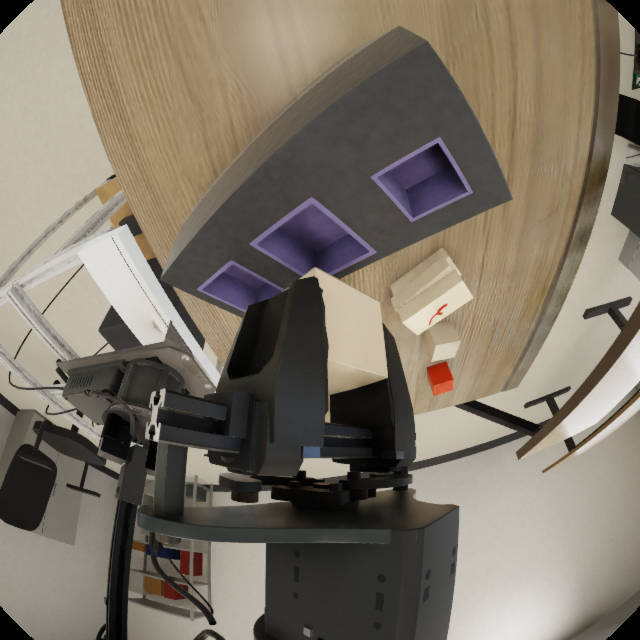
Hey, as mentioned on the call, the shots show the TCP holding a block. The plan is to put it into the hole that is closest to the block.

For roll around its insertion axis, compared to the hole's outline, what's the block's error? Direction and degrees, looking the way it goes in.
Counterclockwise 6°

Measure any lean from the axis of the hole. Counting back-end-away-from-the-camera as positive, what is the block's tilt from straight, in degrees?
-2 degrees

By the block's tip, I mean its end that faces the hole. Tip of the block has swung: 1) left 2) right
1

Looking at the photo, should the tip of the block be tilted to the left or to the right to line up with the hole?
To the right.

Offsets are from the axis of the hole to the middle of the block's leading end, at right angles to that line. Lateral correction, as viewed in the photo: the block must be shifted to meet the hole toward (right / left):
Left

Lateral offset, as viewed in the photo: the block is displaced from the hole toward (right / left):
Right
